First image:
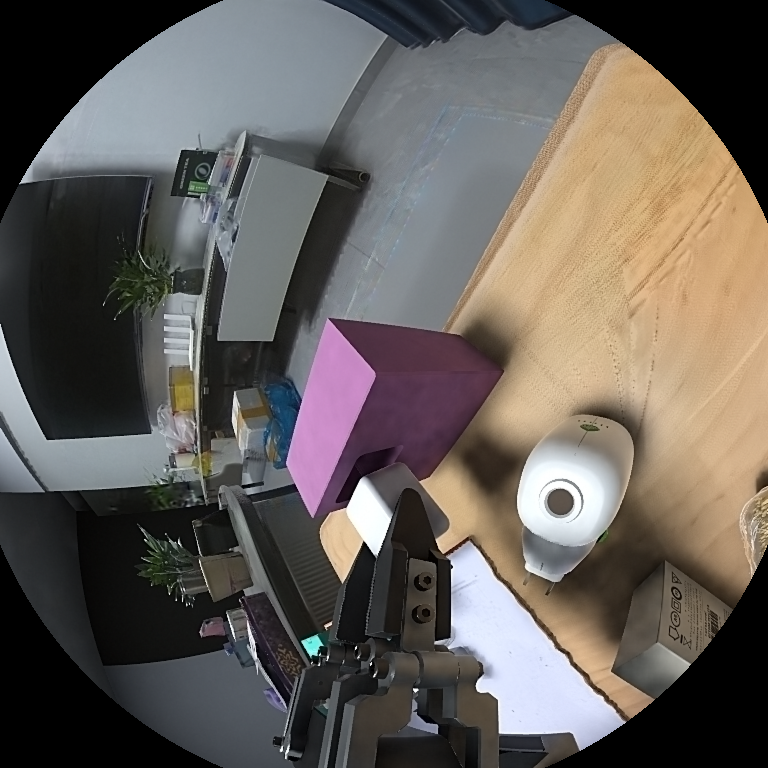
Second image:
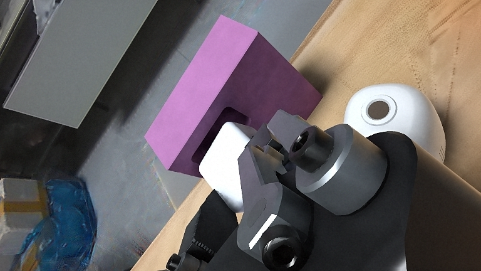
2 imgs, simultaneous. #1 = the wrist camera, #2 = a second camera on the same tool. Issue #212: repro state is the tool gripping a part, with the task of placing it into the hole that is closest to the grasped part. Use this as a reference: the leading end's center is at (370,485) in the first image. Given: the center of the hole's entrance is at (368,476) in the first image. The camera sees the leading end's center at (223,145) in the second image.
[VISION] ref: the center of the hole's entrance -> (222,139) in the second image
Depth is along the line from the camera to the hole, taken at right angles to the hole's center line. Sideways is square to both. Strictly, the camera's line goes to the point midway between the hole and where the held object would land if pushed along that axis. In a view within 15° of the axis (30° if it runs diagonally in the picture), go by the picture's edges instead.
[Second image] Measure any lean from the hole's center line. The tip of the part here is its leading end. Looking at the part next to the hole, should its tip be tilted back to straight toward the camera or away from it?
Its tip should be tilted back away from the camera.

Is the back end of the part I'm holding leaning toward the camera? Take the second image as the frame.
No.

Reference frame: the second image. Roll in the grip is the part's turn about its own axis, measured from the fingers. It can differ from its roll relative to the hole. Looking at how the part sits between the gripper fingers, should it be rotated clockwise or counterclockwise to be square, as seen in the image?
Clockwise

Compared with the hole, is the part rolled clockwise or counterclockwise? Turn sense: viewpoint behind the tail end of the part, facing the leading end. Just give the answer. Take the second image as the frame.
counterclockwise
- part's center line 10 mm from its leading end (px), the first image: (382,502)
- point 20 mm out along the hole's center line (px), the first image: (392,510)
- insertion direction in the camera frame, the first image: [-0.53, -0.61, 0.58]
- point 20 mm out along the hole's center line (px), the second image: (242,158)
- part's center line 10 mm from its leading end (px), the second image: (233,156)
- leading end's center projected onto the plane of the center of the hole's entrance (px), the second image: (220,142)
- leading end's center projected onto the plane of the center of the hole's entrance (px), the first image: (366,479)

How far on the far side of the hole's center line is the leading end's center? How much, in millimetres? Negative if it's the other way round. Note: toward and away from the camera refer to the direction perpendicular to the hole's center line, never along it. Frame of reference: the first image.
1.8

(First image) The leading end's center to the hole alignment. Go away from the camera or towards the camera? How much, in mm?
1.8 mm towards

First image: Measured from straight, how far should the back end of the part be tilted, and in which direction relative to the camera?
4°, toward the camera
